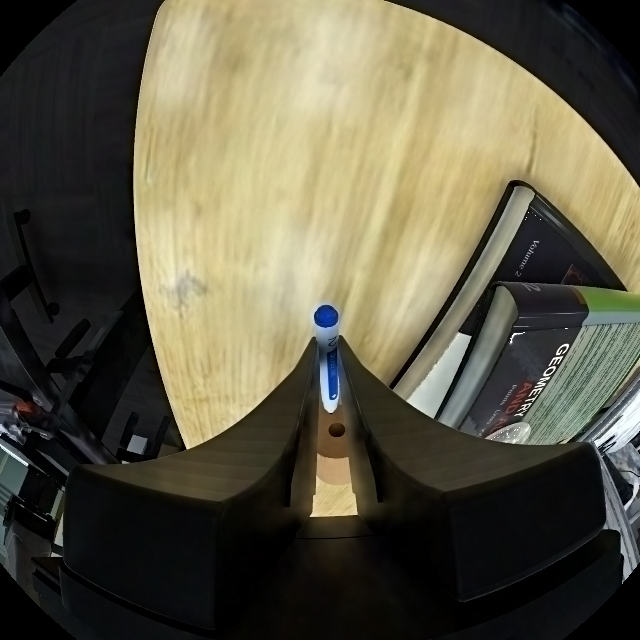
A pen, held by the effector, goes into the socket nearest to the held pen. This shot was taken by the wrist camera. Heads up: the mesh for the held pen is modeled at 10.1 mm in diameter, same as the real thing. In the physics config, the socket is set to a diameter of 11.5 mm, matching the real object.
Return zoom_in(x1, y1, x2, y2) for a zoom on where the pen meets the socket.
zoom_in(250, 360, 350, 460)
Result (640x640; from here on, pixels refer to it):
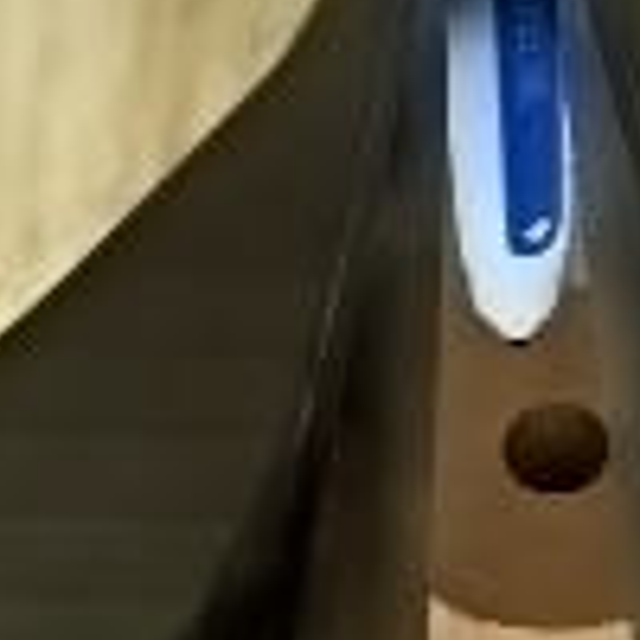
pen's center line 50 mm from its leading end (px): [506, 90]
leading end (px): [518, 341]
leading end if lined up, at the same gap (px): [554, 414]
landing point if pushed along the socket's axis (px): [520, 376]
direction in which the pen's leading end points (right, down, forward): [0.05, 0.69, 0.72]
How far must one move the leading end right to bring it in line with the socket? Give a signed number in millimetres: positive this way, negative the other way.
3.3
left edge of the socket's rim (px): [501, 451]
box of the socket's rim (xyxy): [501, 402, 611, 494]
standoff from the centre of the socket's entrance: 6.8 mm
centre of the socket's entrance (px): [556, 447]
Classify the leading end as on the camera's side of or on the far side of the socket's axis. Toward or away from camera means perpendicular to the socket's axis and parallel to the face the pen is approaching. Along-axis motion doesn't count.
far side
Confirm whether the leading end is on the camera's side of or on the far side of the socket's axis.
far side
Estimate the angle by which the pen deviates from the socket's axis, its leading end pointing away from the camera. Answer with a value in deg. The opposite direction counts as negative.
10
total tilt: 10°
